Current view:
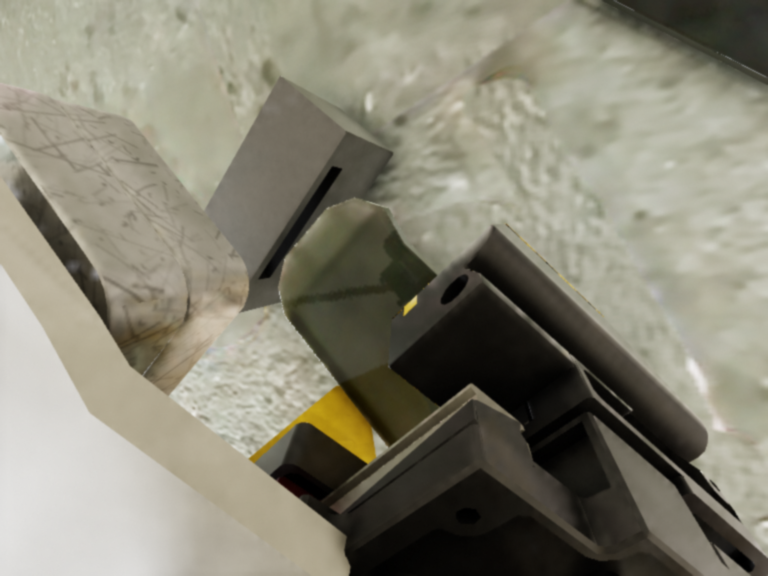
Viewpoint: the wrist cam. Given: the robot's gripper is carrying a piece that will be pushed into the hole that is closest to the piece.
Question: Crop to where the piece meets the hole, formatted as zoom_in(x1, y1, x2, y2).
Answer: zoom_in(180, 80, 480, 380)
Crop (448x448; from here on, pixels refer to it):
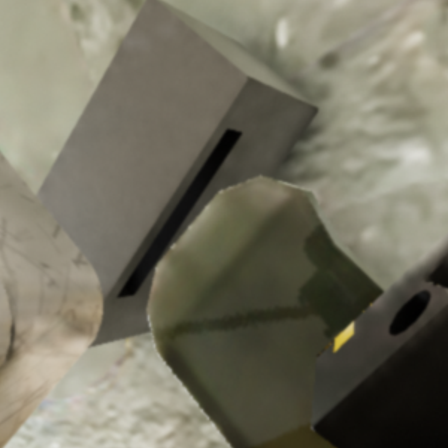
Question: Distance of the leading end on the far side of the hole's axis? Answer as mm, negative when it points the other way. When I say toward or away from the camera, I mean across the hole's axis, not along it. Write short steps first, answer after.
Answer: Leading end at [189, 230], hole at [177, 218]
Gap along the axis ≈ 7.1 mm
Pushed straight in, it lands at [169, 212]
Its miss has a component of 9.3 px toward the camera
Scale that way ≈ 1.76 px/mm
Offset = 9.3 / 1.76 = 5.3 mm
Answer: -5.3
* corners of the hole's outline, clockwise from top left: [227, 128], [242, 132], [134, 295], [115, 298]
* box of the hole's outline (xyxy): [115, 128, 242, 298]
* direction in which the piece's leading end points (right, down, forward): [-0.65, -0.73, 0.20]
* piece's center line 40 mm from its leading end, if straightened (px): [306, 339]
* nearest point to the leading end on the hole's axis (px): [196, 235]
